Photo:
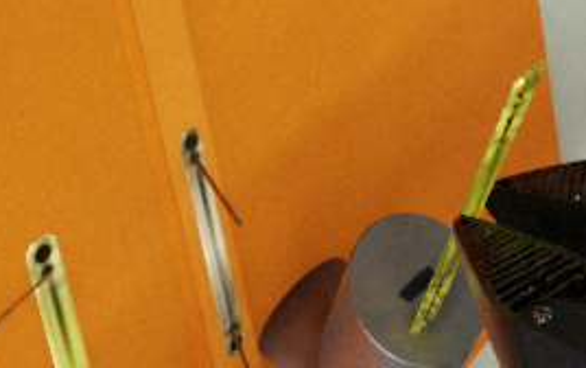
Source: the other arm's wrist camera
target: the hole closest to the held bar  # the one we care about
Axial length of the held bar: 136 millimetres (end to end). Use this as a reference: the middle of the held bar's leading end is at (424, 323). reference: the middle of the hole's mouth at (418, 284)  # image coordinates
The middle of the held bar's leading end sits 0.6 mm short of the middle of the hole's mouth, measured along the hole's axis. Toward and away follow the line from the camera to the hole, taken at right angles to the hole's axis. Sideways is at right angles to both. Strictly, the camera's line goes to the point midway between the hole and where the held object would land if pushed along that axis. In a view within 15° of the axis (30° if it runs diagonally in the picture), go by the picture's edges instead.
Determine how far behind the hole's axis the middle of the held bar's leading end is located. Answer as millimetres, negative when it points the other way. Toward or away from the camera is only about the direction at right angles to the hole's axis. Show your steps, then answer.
Leading end at (424, 323), hole at (418, 284)
Gap along the axis ≈ 0.6 mm
Pushed straight in, it lands at (423, 324)
Its miss has a component of 30.3 px toward the viewer
Scale that way ≈ 2.83 px/mm
Offset = 30.3 / 2.83 = 10.7 mm
So: -10.7
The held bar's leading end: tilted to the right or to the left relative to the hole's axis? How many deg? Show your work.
Leading end at (424, 323)
50 mm back along its center line: (458, 243)
If it were straight, that would be at (460, 247)
The difference has a component of 3.2 px to the left
At about 3.33 px/mm, that's 3.2 / 3.33 = 1.0 mm
Its rear end leans asin(1.0 / 50) = 1° that way, so its leading end points to the right
So: Right, 1°
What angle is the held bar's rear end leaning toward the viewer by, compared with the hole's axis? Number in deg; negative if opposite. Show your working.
Leading end at (424, 323)
50 mm back along its center line: (458, 243)
If it were straight, that would be at (460, 247)
The difference has a component of 2.4 px away from the viewer
At about 2.93 px/mm, that's 2.4 / 2.93 = 0.8 mm
Its rear end leans asin(0.8 / 50) = 1° that way, so its leading end points toward the viewer
So: -1
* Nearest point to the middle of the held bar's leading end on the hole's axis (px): (418, 283)
